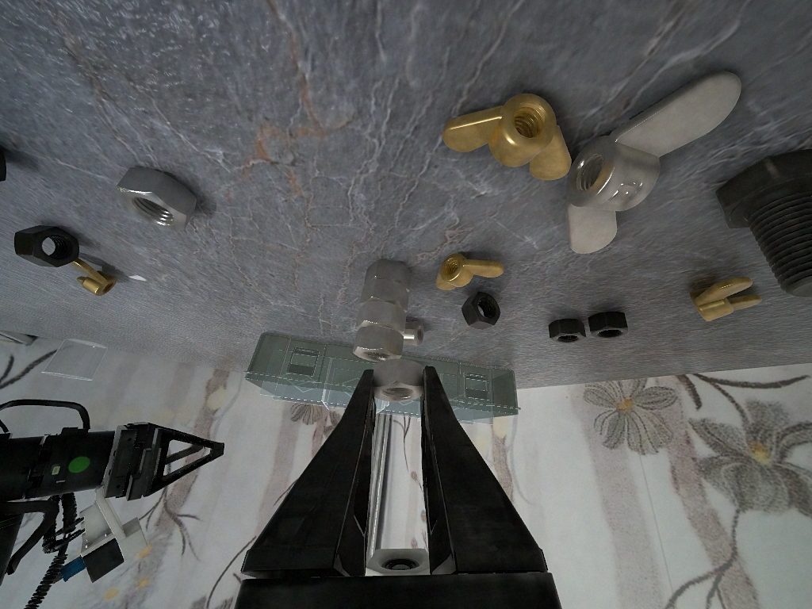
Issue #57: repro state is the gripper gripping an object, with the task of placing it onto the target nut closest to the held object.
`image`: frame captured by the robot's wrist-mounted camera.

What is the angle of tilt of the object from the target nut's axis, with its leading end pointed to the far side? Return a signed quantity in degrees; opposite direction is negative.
12
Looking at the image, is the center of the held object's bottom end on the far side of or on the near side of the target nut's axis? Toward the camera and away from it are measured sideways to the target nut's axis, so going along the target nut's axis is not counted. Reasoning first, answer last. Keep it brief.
Leading end at (397, 368), target nut at (376, 356)
Gap along the axis ≈ 6.1 mm
Pushed straight on, it lands at (398, 356)
Its miss has a component of 2.8 px to the near side
Scale that way ≈ 0.5 px/mm
Offset = 2.8 / 0.5 = 5.6 mm
So: Near side
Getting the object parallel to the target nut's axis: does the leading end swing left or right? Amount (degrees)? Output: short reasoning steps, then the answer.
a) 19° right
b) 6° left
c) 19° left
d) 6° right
Leading end at (397, 368)
10 mm back along its center line: (397, 388)
If it were straight, that would be at (395, 389)
The difference has a component of 2.1 px right
At about 2.08 px/mm, that's 2.1 / 2.08 = 1.0 mm
Its back end leans asin(1.0 / 10) = 6° that way, so its leading end points left
So: d
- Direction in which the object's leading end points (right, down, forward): [-0.02, -0.80, 0.60]
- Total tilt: 13°
